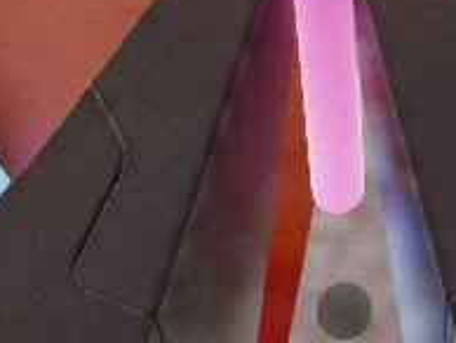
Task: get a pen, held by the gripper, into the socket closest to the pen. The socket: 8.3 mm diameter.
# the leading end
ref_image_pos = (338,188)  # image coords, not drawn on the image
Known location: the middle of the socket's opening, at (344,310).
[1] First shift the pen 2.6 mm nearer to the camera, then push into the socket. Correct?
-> Yes. It's already straight, so go ahead.
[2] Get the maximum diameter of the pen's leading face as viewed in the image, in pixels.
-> 52 px
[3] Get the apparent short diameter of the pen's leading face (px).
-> 46 px
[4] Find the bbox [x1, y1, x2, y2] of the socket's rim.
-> [316, 282, 372, 340]
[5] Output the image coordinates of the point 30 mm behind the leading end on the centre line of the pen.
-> (327,27)
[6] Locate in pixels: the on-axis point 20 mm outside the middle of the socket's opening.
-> (340,228)
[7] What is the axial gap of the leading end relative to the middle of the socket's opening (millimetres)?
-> 24.8 mm
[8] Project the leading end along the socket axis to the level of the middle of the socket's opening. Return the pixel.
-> (343,292)
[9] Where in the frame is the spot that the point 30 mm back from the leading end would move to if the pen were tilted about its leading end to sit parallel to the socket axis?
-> (330,30)
